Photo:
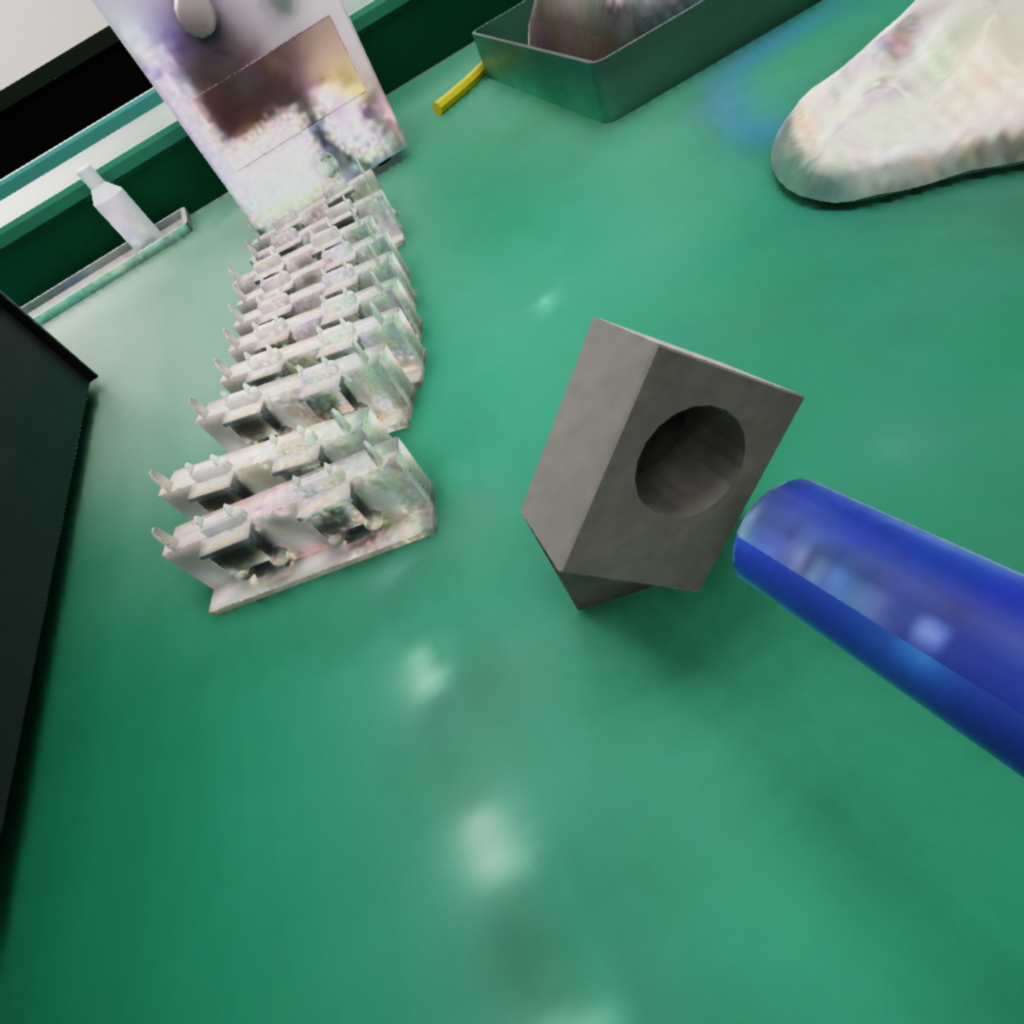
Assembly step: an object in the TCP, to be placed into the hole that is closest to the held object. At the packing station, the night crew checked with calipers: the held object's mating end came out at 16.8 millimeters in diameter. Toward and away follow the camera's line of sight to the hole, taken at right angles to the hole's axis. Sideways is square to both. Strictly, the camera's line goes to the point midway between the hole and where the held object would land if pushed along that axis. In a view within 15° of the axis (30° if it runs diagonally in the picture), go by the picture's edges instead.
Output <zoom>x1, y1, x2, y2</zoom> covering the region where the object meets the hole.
<zoom>444, 250, 1024, 830</zoom>
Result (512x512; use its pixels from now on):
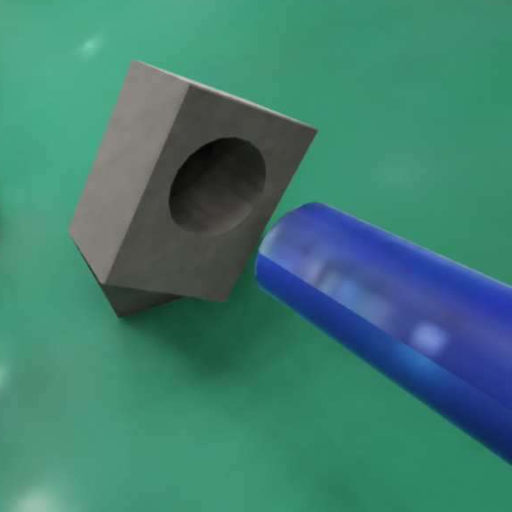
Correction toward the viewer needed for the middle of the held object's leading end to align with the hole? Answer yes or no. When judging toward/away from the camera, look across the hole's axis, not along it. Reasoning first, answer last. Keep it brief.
Leading end at (288, 245), hole at (218, 189)
Gap along the axis ≈ 19.4 mm
Pushed straight in, it lands at (222, 197)
Its miss has a component of 7.6 px away from the viewer
Scale that way ≈ 3.99 px/mm
Offset = 7.6 / 3.99 = 1.9 mm
Answer: Yes
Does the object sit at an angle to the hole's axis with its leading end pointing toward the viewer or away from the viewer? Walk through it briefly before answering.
If it were straight, the object would be seen about 50° from end-on
It's seen about 61° from end-on
Its tail end leans 61 - 50 = 11° away from the viewer, so its leading end points toward the viewer
Answer: Toward
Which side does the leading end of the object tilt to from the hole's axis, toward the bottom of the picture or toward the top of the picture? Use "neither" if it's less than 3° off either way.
Down
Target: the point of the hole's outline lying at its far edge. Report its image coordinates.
(250, 213)
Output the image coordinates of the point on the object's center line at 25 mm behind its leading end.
(455, 340)
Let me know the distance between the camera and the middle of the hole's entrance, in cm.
10.1 cm
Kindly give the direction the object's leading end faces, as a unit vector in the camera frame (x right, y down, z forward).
[-0.47, -0.44, 0.76]
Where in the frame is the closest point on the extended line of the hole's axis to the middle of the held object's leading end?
(285, 237)
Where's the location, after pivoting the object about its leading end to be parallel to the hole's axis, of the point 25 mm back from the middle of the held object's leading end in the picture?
(428, 347)
